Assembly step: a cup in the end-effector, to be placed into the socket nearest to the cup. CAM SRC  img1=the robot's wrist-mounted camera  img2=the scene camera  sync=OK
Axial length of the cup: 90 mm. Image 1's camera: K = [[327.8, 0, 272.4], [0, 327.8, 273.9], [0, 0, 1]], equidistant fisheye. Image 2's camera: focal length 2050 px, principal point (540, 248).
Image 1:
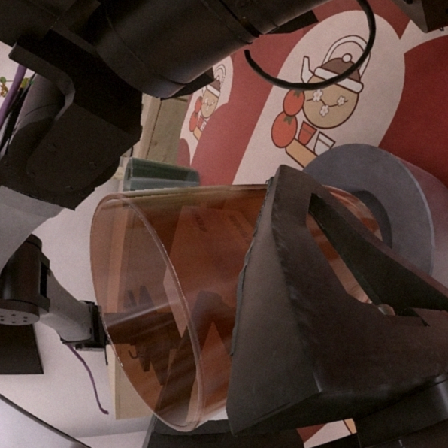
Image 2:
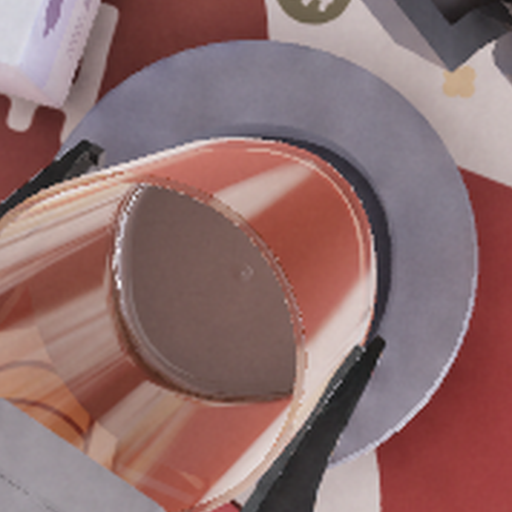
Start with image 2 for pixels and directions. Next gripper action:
Swing the cup's rear end 10 degrees to the right and 15 degrees toward the top of the picture, pivoting on its leading end. Shift the cup 1.3 mm to the right and 4.0 mm toward the top of the picture. Then slide it straight in.
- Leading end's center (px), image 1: (320, 254)
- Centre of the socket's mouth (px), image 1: (335, 250)
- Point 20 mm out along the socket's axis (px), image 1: (303, 247)
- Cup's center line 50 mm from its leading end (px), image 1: (236, 282)
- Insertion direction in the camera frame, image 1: [0.82, 0.01, 0.58]
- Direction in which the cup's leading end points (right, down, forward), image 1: [0.68, -0.24, 0.70]
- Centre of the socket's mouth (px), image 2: (254, 258)
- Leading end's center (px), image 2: (244, 270)
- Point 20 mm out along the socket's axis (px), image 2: (248, 251)
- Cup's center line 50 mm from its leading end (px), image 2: (185, 311)
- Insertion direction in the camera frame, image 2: [-0.07, 0.10, 0.99]
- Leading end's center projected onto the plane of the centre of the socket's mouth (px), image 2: (248, 275)
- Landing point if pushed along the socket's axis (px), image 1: (339, 255)
